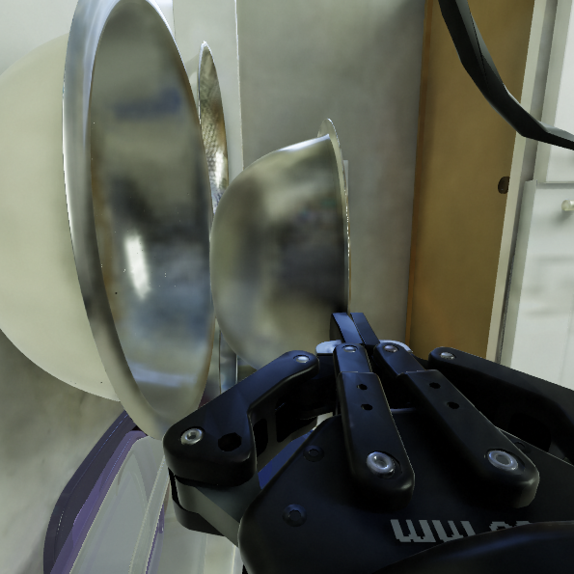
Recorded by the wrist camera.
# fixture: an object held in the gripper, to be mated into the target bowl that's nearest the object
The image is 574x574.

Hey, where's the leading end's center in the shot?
[220, 272]
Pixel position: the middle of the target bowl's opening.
[172, 236]
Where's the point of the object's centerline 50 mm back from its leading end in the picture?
[287, 270]
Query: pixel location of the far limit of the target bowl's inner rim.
[205, 241]
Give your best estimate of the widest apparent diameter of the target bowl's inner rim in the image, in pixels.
397 px
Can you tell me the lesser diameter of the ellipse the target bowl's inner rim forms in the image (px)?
124 px
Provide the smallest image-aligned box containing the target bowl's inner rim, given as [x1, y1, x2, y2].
[73, 15, 206, 410]
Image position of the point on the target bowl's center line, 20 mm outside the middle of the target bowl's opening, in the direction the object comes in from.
[199, 235]
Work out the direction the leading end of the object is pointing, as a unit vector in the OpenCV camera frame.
[-1.00, 0.03, -0.02]
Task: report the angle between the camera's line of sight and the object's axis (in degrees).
81°
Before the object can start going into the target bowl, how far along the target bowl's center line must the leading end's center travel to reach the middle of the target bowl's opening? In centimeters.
3.5 cm
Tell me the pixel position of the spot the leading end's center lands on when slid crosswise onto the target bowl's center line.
[219, 235]
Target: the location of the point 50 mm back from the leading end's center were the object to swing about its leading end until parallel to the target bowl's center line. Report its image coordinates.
[287, 270]
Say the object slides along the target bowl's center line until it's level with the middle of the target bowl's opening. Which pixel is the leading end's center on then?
[173, 273]
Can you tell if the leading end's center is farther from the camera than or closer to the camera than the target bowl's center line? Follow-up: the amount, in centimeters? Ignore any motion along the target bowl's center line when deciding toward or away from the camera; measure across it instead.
Hard to tell from this view: probably between 1.2 cm closer and 0.0 cm. I'd look again from closer, or from another side.
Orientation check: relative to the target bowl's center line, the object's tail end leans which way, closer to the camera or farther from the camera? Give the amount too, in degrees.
closer, 1°
